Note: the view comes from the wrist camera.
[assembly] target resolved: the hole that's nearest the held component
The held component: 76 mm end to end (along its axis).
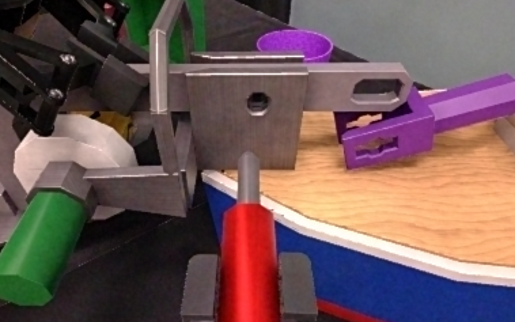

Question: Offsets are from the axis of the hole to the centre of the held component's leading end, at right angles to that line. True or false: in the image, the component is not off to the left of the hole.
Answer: False

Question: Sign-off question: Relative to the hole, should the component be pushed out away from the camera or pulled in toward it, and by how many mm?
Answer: In toward the camera, 7 mm
